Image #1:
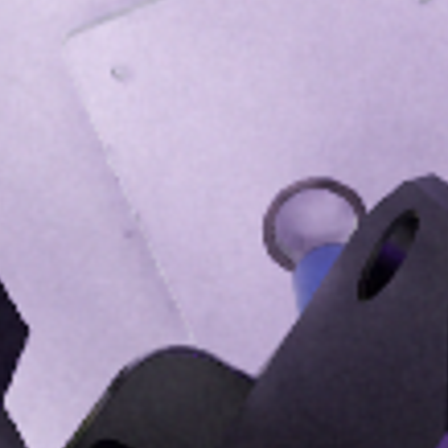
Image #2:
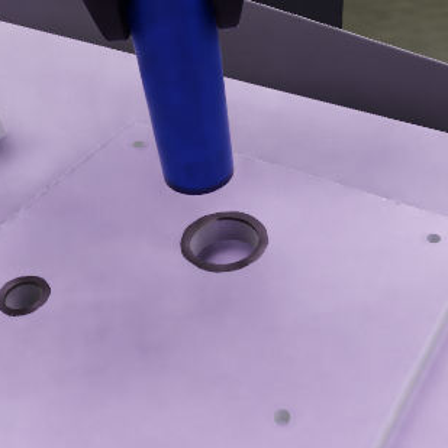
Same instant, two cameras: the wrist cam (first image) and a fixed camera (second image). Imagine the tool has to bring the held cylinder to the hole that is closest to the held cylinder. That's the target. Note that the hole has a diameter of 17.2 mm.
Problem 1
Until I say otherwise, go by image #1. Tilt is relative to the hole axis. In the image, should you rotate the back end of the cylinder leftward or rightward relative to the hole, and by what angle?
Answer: Leftward, 3°

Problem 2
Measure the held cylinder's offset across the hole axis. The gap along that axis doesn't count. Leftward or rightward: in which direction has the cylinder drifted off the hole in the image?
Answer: Rightward

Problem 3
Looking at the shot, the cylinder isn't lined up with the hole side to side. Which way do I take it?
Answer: Left

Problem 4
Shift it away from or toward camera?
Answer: Toward
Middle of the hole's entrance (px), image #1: (316, 229)
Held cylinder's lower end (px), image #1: (333, 281)
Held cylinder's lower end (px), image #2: (199, 172)
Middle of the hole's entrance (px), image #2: (224, 239)
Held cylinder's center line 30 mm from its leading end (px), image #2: (179, 53)
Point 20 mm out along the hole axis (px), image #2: (216, 174)
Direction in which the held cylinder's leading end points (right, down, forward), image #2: [0.07, 0.64, 0.76]
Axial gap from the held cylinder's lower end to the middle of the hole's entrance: 0.0197 m
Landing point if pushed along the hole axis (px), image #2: (208, 236)
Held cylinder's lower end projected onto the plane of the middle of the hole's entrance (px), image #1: (327, 245)

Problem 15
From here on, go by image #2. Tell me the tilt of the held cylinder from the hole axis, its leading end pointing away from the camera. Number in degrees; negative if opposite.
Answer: 4

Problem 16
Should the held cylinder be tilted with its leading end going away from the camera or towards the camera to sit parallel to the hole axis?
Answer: Towards
